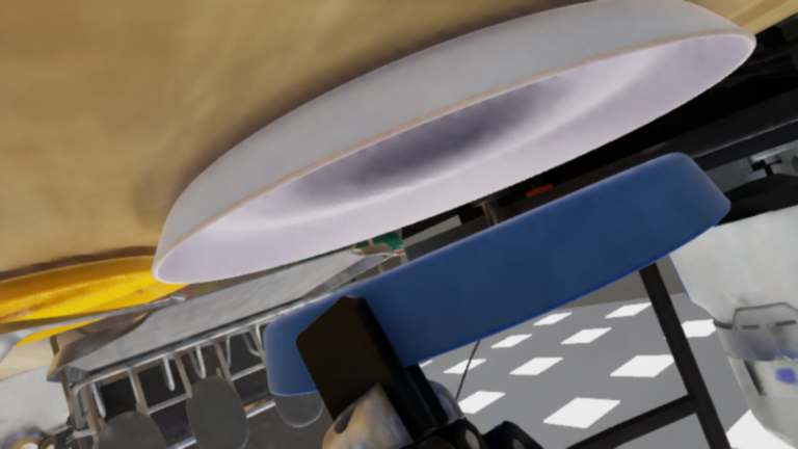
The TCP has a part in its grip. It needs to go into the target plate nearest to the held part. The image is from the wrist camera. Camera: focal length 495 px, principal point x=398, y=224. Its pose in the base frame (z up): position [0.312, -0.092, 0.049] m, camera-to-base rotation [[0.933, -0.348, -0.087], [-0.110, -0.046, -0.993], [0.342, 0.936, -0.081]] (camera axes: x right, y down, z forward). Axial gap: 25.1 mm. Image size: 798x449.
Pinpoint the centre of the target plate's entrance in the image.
x=442, y=188
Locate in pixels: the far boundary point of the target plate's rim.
x=449, y=207
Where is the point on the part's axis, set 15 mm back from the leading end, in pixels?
x=475, y=273
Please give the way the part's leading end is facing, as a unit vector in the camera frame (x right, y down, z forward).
[-0.39, -0.92, 0.07]
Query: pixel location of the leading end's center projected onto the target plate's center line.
x=462, y=239
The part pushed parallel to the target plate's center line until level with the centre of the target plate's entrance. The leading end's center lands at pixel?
x=440, y=184
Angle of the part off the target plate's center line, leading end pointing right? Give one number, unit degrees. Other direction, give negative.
-3
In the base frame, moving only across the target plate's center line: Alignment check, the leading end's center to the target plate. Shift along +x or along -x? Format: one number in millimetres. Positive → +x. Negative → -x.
1
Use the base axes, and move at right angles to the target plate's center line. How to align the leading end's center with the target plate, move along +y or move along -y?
-y
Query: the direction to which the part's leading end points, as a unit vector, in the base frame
[-0.05, 0.01, -1.00]
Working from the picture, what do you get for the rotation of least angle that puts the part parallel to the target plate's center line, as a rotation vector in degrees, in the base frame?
[-1, -3, 0]
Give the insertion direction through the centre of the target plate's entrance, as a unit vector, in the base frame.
[0.00, 0.00, -1.00]
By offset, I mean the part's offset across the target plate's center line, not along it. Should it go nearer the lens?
No
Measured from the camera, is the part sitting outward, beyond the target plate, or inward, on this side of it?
Inward
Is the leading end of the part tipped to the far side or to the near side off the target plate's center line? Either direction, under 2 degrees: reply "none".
none
